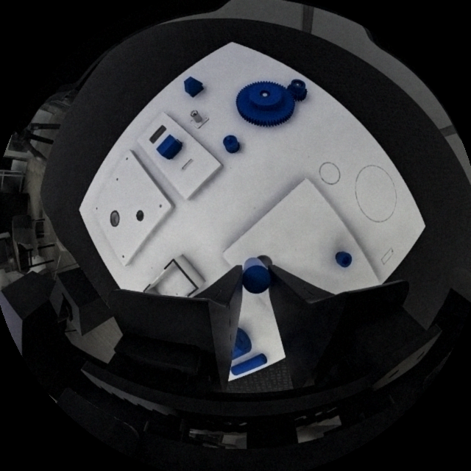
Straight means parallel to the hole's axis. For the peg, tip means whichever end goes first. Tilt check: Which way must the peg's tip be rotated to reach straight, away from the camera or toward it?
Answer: The tip must be rotated 9° toward the camera.
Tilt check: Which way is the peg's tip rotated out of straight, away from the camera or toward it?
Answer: The tip is rotated 9° away from the camera.
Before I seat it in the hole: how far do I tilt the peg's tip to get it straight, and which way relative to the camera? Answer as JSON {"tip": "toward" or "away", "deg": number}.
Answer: {"tip": "toward", "deg": 9}
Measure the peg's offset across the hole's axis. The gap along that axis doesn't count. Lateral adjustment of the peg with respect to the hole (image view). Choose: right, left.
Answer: Right
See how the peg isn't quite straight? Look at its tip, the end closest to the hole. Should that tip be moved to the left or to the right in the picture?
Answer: Right
